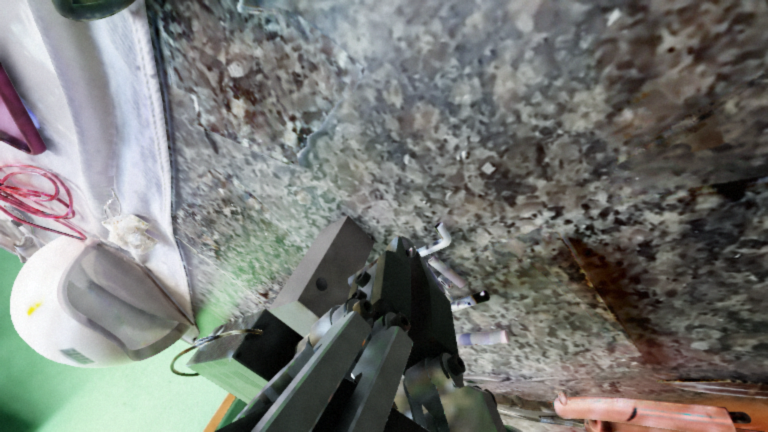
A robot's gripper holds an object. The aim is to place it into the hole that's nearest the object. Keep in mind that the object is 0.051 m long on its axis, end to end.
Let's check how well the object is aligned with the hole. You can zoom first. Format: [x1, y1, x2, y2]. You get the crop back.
[280, 240, 380, 340]
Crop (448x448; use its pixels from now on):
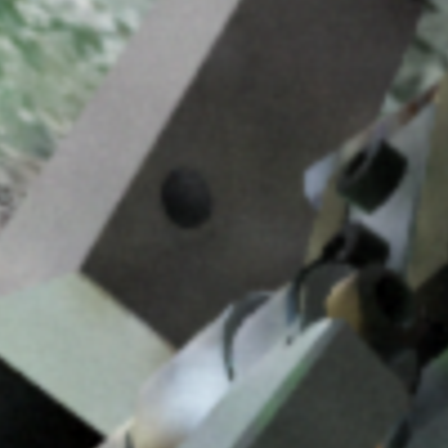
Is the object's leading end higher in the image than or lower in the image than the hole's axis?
lower
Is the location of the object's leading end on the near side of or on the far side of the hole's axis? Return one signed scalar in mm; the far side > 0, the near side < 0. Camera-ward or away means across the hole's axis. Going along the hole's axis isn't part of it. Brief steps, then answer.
Leading end at (323, 190), hole at (187, 197)
Gap along the axis ≈ 13.4 mm
Pushed straight in, it lands at (259, 212)
Its miss has a component of 64.8 px to the far side
Scale that way ≈ 5.93 px/mm
Offset = 64.8 / 5.93 = 10.9 mm
=> 10.9
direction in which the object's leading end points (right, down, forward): [-0.63, 0.51, 0.58]
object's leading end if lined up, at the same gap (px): (251, 173)
